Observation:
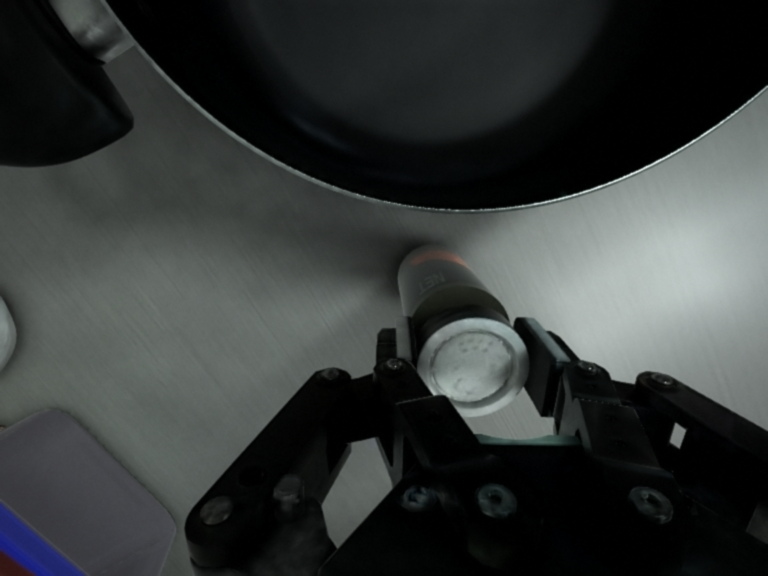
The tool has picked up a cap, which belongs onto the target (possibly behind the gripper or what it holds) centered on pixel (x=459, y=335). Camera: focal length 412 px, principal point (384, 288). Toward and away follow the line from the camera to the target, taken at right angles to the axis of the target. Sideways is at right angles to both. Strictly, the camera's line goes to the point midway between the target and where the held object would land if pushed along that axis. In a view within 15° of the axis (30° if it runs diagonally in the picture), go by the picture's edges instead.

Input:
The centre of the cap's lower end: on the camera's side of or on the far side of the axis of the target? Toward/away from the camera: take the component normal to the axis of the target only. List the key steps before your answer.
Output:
Leading end at (465, 352), target at (459, 335)
Gap along the axis ≈ 5.1 mm
Pushed straight on, it lands at (462, 347)
Its miss has a component of 12.3 px away from the camera
Scale that way ≈ 2.31 px/mm
Offset = 12.3 / 2.31 = 5.3 mm
Answer: far side
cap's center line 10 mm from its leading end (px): (470, 366)
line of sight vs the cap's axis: 32 deg
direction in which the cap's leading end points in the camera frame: [-0.01, -0.35, 0.94]
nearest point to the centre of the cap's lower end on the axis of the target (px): (461, 340)
